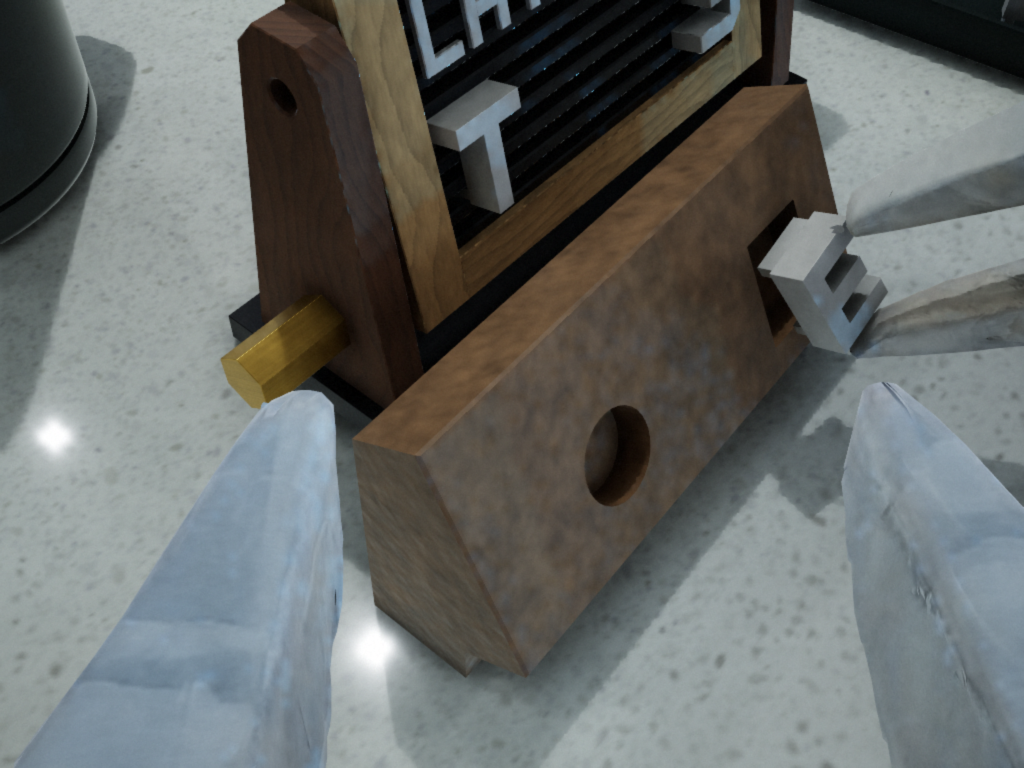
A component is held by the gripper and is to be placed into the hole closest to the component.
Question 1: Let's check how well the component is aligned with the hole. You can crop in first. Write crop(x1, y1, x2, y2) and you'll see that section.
crop(580, 150, 900, 470)
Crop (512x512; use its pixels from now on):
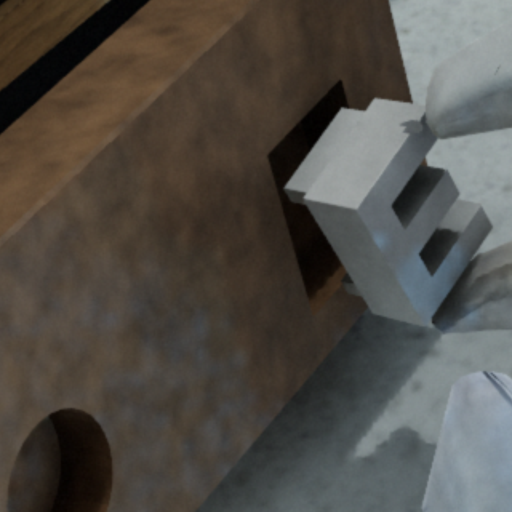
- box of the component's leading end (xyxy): [281, 106, 402, 294]
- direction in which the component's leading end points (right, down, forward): [-0.61, -0.23, 0.76]
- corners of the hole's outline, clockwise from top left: [341, 78], [381, 237], [313, 317], [267, 155]
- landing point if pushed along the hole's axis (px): [325, 200]
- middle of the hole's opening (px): [327, 198]
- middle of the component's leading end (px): [344, 202]
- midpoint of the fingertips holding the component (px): [415, 210]
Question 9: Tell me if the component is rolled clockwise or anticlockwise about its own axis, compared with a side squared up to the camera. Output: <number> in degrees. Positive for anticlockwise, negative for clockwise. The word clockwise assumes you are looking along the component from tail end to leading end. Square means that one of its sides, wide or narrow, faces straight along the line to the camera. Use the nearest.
-34
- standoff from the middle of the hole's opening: 3.6 mm
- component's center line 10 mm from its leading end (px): [392, 211]
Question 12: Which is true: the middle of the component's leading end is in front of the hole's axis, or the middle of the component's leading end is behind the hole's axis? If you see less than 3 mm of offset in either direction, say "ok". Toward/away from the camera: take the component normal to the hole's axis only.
ok
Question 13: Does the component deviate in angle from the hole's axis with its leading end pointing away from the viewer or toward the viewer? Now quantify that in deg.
7 deg away
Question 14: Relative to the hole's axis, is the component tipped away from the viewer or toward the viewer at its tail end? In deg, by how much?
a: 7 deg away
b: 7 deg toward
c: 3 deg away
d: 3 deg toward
b
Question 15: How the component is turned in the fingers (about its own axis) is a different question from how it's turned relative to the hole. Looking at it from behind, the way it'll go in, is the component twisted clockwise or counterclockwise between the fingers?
counterclockwise
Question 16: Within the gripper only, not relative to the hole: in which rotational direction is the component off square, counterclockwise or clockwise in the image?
Counterclockwise
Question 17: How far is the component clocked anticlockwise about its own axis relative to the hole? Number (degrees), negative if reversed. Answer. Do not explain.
17
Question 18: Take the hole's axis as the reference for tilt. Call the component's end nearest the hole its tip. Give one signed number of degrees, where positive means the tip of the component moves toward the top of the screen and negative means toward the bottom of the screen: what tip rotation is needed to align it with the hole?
-6
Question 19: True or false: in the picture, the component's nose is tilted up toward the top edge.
True
